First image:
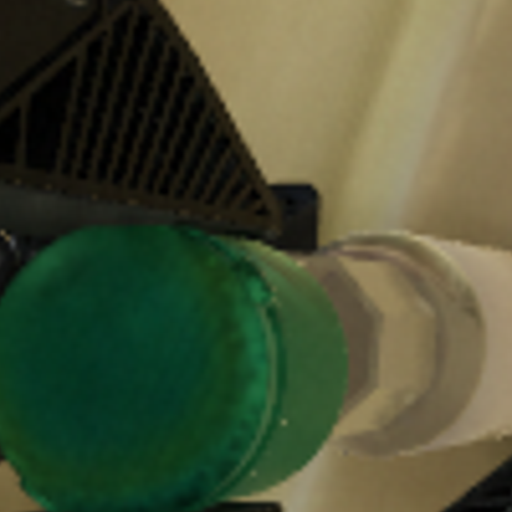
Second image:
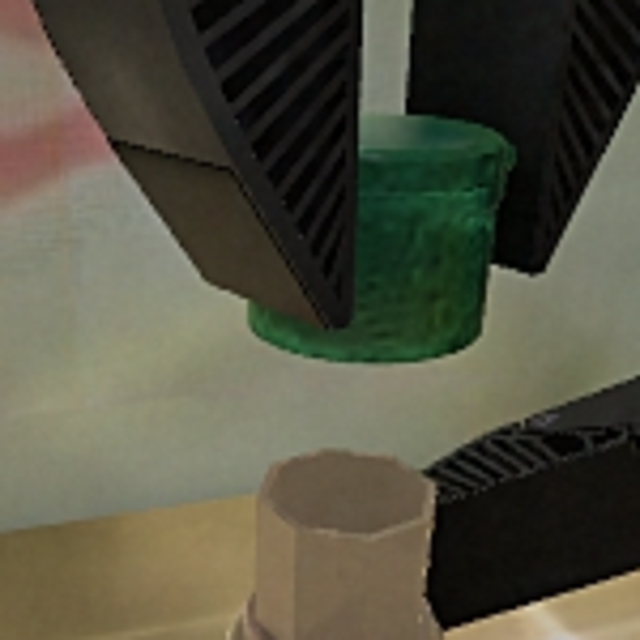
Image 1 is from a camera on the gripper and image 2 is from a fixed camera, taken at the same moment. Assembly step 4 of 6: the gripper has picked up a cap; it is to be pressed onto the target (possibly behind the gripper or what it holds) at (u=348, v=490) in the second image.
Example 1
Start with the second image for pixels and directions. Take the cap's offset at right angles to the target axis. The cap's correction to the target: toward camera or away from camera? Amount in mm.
Toward camera, 4 mm.
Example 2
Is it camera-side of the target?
No.
